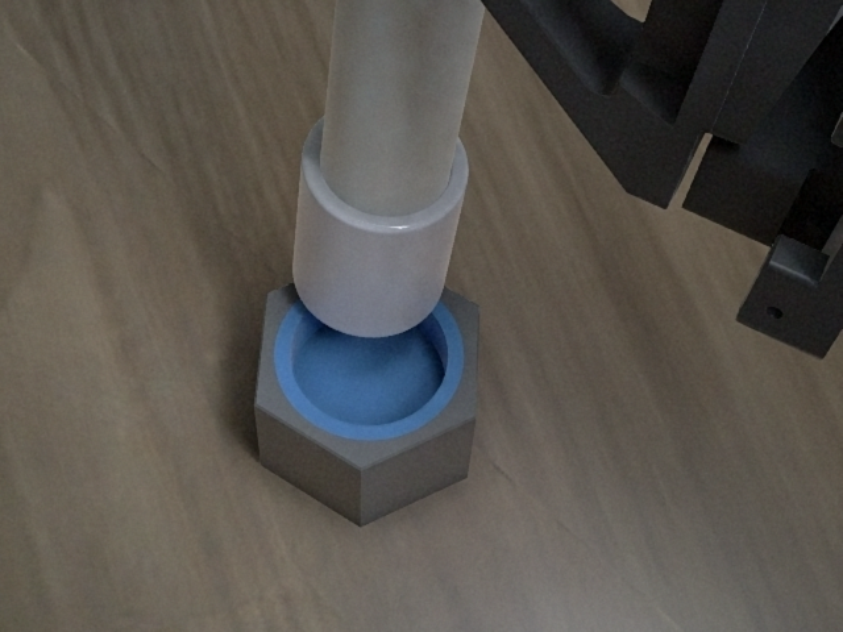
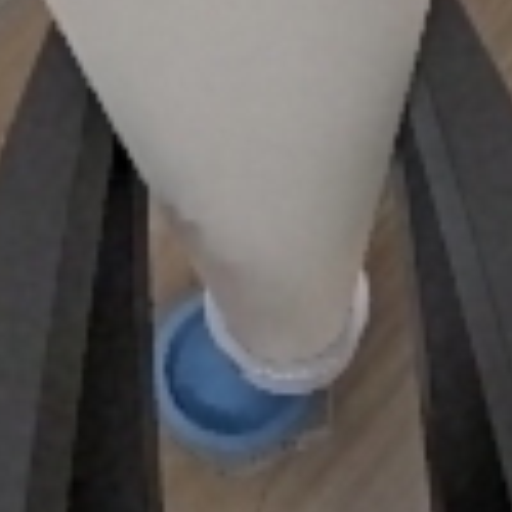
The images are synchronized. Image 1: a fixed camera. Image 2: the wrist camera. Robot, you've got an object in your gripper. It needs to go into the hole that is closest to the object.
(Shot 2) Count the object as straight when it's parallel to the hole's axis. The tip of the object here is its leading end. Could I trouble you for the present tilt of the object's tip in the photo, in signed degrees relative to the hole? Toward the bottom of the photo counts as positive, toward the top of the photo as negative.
-2.3°
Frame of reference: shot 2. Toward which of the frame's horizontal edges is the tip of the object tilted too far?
Toward the top edge
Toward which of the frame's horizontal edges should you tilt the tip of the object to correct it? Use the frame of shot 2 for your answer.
Toward the bottom edge
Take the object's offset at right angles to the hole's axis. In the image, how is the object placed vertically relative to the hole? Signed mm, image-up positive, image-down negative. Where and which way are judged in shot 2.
+9 mm
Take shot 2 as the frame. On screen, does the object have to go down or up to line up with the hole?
Down
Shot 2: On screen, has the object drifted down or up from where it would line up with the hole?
Up
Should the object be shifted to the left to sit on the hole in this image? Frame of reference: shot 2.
Yes
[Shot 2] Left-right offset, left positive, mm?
-15 mm
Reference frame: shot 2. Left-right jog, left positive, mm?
15 mm
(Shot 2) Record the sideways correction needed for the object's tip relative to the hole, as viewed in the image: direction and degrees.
Right, 4.5°
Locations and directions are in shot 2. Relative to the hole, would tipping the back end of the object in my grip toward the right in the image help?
No
